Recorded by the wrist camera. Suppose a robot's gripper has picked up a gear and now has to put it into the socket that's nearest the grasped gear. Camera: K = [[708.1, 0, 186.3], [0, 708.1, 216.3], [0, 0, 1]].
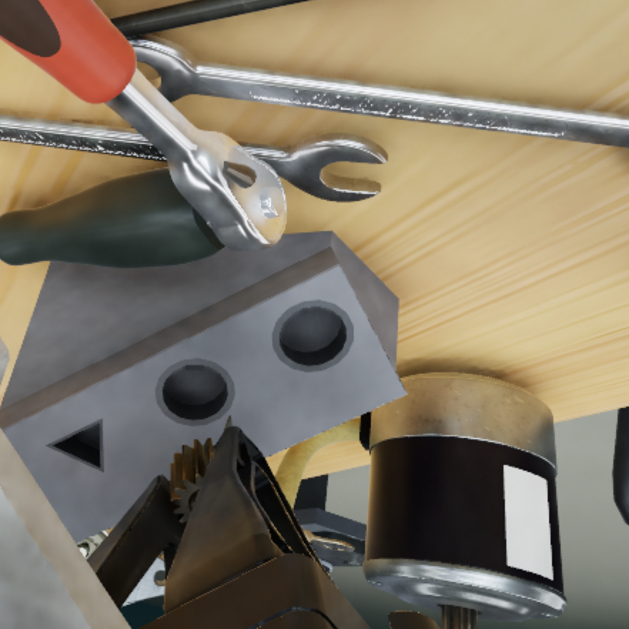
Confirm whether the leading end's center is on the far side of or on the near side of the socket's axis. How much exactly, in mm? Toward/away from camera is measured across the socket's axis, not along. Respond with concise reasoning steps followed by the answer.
Leading end at (205, 465), socket at (195, 392)
Gap along the axis ≈ 36.5 mm
Pushed straight in, it lands at (200, 384)
Its miss has a component of 7.6 px to the near side
Scale that way ≈ 2.74 px/mm
Offset = 7.6 / 2.74 = 2.8 mm
=> Near side, 2.8 mm

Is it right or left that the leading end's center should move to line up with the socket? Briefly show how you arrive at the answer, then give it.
Leading end at (205, 465), socket at (195, 392)
Gap along the axis ≈ 36.5 mm
Pushed straight in, it lands at (200, 384)
Its miss has a component of 6.1 px right
Scale that way ≈ 3.23 px/mm
Offset = 6.1 / 3.23 = 1.9 mm
=> Left

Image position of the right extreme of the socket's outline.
(228, 391)

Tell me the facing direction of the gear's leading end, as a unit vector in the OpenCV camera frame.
[-0.03, -0.38, 0.93]
